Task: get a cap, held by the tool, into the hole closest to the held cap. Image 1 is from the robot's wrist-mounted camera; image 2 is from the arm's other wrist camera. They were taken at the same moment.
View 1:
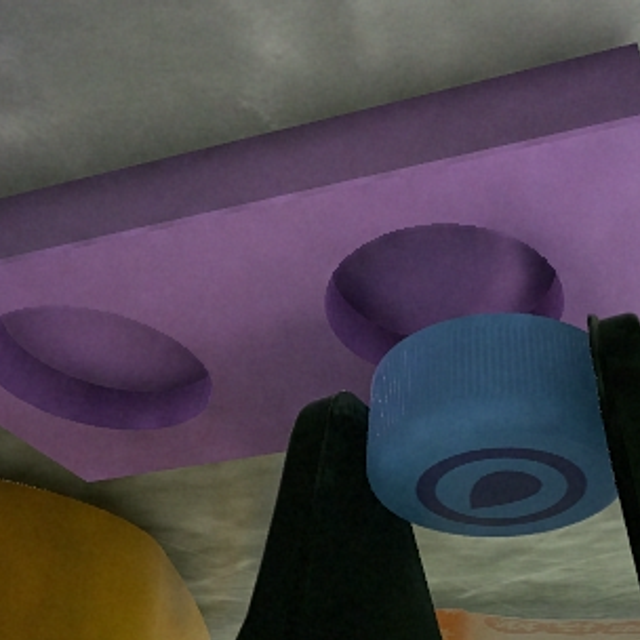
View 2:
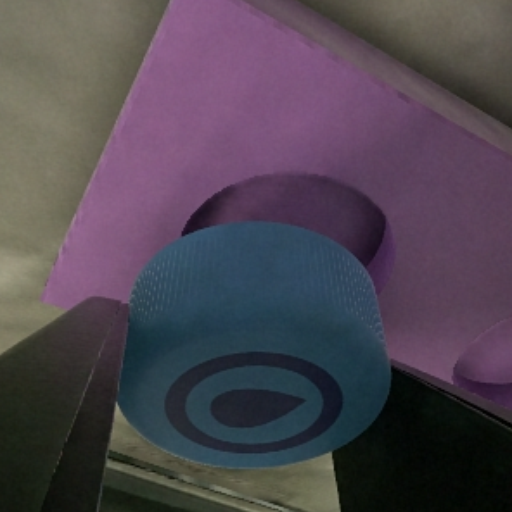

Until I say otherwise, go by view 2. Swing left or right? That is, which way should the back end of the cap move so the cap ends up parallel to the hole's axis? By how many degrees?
0 deg
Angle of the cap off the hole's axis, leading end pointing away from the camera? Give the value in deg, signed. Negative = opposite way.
-1
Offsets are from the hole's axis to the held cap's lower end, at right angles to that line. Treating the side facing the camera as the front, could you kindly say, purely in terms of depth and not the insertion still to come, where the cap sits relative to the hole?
In front of it
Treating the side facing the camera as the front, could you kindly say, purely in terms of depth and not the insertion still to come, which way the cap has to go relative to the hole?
Toward the back
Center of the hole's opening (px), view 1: [445, 312]
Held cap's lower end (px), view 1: [495, 393]
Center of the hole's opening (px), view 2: [287, 264]
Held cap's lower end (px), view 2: [254, 316]
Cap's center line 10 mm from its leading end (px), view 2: [254, 378]
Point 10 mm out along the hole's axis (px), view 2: [290, 309]
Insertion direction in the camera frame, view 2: [-0.07, -0.63, 0.78]
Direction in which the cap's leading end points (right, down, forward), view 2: [-0.06, -0.64, 0.76]
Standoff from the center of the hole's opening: 14.9 mm
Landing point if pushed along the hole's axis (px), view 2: [253, 245]
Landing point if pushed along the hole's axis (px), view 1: [490, 308]
